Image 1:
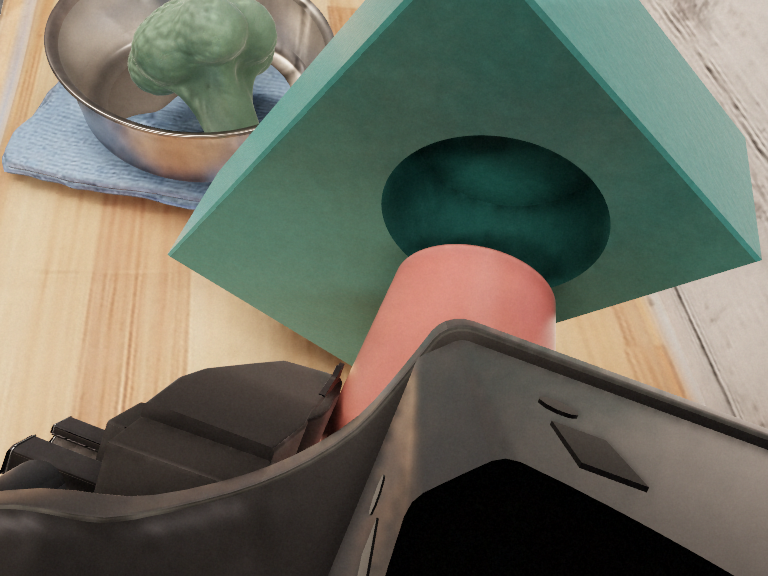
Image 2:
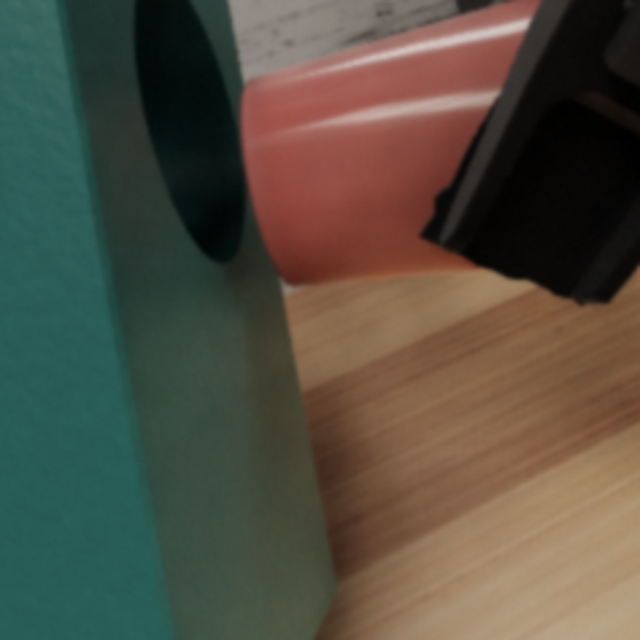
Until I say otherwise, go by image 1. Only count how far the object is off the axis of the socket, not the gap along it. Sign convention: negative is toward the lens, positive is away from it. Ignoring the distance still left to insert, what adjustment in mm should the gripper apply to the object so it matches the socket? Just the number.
-13.3
